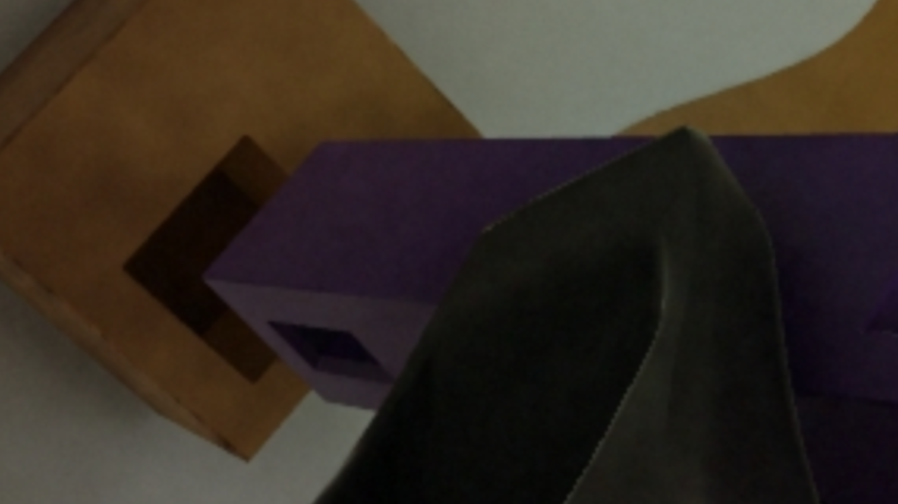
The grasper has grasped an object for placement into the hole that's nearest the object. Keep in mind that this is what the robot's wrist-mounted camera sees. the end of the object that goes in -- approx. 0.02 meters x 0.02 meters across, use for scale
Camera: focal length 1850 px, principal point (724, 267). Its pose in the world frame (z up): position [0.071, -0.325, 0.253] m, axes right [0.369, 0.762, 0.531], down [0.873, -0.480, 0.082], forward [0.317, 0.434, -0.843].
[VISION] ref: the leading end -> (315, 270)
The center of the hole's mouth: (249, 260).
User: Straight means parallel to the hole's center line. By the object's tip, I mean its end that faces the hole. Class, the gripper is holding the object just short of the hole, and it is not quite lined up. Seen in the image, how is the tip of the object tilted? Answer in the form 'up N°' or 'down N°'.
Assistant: down 4°
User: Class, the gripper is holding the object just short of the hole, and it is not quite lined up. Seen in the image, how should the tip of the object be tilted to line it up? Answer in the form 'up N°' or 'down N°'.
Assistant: up 4°
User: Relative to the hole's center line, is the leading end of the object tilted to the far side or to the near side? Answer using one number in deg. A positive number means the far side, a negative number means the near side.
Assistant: -8
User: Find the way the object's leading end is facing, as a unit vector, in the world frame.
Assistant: [-0.04, -0.16, -0.99]
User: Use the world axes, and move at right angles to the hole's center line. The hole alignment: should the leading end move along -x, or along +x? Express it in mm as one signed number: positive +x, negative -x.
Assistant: 0
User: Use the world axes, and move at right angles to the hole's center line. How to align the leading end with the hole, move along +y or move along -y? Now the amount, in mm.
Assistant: 1 mm -y
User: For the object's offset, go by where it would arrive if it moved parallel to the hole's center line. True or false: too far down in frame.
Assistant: False
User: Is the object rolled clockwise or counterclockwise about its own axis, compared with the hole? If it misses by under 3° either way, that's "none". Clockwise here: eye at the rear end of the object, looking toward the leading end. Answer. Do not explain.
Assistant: none
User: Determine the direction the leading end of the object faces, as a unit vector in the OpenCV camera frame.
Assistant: [-0.66, -0.04, 0.75]
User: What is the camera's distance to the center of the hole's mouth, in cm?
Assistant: 22.4 cm
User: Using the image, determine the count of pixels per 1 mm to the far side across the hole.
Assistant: 8.4
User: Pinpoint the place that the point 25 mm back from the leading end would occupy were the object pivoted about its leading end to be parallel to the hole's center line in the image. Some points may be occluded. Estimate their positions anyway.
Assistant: (405, 292)
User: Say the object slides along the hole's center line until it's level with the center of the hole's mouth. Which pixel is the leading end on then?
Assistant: (252, 255)
